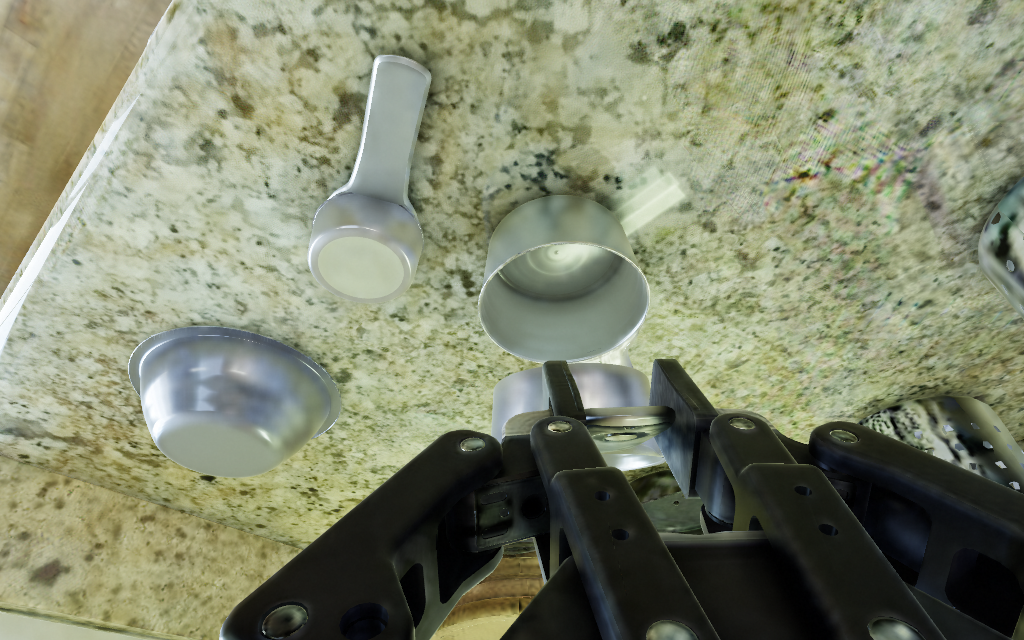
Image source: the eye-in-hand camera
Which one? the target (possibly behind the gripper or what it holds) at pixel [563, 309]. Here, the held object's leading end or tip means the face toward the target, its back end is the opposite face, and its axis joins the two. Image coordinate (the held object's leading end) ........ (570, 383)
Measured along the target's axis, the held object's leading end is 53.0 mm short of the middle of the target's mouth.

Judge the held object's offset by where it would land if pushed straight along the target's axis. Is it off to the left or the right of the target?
left
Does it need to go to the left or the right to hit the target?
right
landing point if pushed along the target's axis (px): (560, 297)
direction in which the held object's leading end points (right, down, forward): [-0.04, -0.93, 0.35]
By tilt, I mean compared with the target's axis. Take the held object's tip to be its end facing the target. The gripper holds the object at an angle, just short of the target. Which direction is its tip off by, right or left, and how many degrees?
Right, 2 degrees
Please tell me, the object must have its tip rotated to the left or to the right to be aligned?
To the left.
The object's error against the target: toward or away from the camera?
Toward
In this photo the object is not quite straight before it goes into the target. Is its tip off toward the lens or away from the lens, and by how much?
Toward the lens, 23°
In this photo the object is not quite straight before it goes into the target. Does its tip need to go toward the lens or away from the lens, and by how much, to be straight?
Away from the lens, 23°
